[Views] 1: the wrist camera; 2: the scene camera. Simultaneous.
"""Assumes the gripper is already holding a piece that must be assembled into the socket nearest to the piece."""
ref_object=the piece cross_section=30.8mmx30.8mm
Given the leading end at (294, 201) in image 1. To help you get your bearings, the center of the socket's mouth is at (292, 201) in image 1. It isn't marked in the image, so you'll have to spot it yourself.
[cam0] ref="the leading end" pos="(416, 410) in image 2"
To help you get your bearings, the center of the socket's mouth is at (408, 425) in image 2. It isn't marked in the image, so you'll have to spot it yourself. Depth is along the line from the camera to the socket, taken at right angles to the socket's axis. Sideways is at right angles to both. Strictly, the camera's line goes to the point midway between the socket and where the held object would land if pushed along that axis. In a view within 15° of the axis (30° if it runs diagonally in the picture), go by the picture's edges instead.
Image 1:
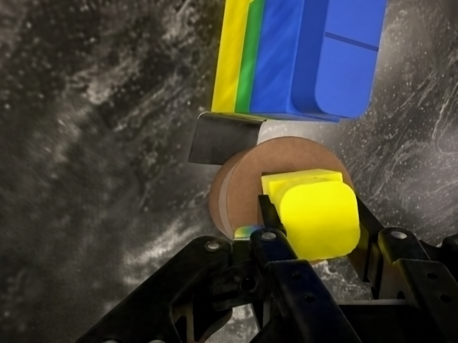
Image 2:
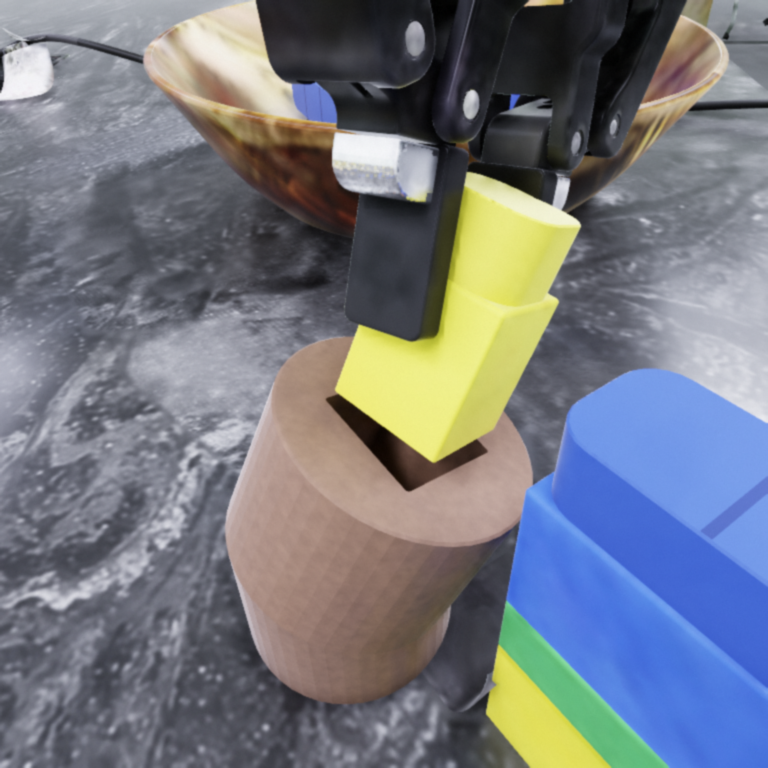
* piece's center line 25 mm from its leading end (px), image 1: (303, 208)
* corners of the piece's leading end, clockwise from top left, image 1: (261, 176), (320, 168), (327, 227), (268, 234)
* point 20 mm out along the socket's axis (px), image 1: (303, 200)
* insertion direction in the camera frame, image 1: [-0.10, 0.10, 0.99]
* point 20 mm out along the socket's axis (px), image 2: (441, 367)
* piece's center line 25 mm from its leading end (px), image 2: (455, 323)
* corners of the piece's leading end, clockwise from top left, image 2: (333, 390), (403, 368), (494, 429), (433, 464)
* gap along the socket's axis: 5.1 mm
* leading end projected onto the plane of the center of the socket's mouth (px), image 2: (408, 424)
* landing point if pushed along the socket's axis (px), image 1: (291, 201)
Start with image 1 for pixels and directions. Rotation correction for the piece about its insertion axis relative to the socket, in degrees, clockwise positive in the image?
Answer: +6
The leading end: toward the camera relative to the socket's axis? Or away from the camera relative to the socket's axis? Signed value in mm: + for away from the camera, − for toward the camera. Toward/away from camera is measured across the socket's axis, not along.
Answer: -0.3
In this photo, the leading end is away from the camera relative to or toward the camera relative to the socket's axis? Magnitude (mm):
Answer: toward, 0.3 mm
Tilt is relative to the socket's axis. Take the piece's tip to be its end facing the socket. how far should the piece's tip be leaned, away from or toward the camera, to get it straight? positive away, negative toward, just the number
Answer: -7°
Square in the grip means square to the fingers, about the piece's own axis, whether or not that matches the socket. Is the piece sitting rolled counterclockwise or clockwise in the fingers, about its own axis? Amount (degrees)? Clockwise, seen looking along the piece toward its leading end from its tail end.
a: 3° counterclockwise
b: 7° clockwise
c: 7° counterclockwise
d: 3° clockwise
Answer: c
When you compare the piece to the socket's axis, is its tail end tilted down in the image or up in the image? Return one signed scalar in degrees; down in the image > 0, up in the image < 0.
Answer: 8
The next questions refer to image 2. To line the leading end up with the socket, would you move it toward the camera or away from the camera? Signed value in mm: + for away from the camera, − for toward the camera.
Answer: -0.4
